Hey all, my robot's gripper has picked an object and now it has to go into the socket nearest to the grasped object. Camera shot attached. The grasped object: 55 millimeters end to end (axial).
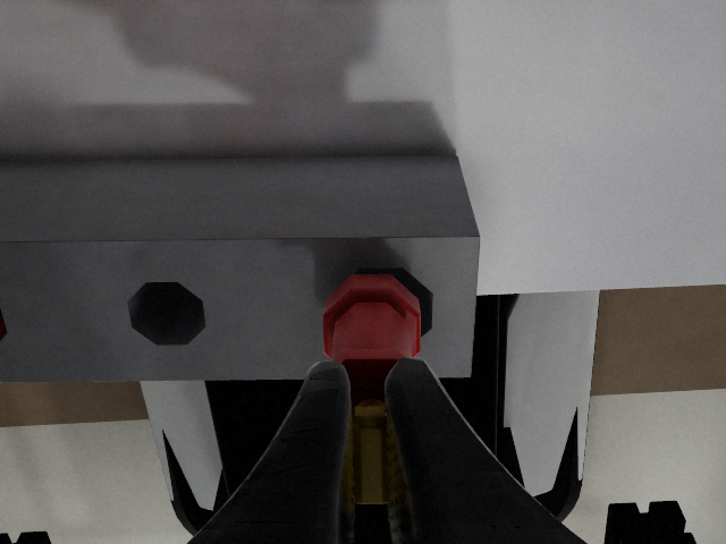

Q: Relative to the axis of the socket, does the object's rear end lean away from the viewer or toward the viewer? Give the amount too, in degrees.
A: 11° toward

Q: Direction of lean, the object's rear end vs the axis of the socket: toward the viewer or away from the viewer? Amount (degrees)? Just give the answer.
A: 11° toward

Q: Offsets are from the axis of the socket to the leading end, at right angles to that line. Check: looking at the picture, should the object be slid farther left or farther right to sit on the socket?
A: Farther right

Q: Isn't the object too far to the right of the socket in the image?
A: No

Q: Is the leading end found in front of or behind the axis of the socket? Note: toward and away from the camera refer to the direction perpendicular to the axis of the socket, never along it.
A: In front

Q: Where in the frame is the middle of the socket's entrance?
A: (381, 311)

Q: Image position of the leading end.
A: (371, 316)

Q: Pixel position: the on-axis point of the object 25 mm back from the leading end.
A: (371, 370)

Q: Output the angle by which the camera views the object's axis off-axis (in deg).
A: 23

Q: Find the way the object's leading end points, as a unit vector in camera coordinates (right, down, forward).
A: [0.01, -0.33, 0.94]

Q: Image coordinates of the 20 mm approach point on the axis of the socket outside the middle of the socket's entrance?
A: (384, 368)

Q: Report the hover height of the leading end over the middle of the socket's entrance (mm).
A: 6.0

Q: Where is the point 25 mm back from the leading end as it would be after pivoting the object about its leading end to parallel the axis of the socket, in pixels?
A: (373, 392)

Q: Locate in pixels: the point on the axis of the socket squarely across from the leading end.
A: (382, 327)

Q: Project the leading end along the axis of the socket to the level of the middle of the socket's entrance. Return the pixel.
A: (371, 300)
